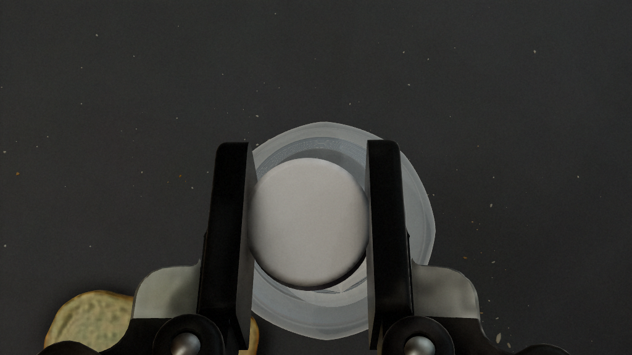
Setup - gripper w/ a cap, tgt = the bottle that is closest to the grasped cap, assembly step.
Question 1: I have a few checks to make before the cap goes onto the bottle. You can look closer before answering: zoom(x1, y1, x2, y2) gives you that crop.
zoom(130, 110, 370, 350)
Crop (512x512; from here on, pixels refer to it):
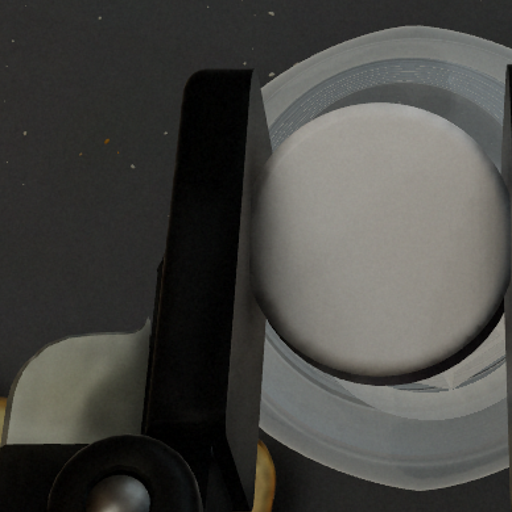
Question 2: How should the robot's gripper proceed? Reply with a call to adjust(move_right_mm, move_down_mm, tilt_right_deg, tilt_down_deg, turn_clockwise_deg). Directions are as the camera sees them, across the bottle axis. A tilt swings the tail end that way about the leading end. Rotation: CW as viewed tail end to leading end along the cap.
adjust(5.0, 4.1, 2, 8, 0)
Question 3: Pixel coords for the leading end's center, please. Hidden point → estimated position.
(384, 250)
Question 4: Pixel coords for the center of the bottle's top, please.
(431, 287)
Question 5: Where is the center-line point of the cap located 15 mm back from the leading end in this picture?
(379, 237)
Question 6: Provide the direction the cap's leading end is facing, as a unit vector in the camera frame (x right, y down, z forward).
[0.02, 0.15, 0.99]
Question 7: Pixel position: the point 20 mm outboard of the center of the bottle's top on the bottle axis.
(438, 306)
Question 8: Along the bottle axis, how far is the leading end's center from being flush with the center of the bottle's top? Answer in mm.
Unclear when looking along the axis: roughly 0 to 11 mm. A look from the side would settle it.
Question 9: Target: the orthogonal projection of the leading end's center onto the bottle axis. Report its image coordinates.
(432, 290)
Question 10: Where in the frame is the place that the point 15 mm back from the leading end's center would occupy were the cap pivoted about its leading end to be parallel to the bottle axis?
(384, 260)
